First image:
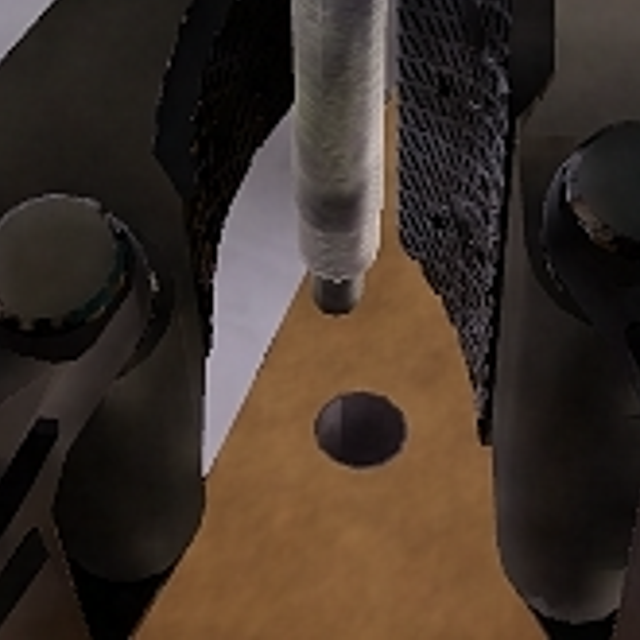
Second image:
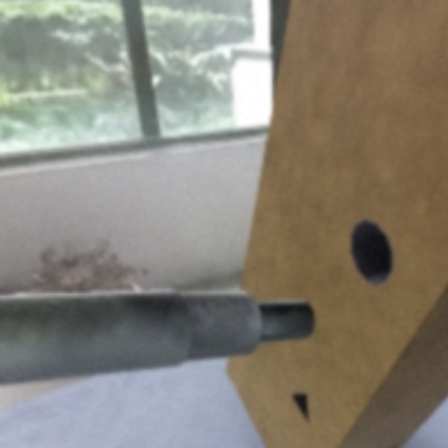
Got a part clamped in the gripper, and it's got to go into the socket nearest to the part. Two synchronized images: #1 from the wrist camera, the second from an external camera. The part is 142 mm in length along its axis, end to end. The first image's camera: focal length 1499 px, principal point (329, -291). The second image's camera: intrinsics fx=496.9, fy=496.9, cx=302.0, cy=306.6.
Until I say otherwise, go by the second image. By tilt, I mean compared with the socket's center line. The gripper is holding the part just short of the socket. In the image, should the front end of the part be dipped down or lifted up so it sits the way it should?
up

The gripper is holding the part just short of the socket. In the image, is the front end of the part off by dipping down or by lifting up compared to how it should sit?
down

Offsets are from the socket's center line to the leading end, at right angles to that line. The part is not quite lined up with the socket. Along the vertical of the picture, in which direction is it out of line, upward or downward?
Downward

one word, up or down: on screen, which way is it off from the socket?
down

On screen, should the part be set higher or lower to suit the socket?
higher

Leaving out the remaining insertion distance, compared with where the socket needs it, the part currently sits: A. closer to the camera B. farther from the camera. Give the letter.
B

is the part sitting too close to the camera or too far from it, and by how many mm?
too far from the camera, 1.8 mm

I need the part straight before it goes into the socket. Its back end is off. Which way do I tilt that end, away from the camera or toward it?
Away from the camera.

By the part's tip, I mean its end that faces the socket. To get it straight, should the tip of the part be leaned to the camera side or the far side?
Lean it 11° to the camera side.

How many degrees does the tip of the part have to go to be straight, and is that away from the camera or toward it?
11°, toward the camera
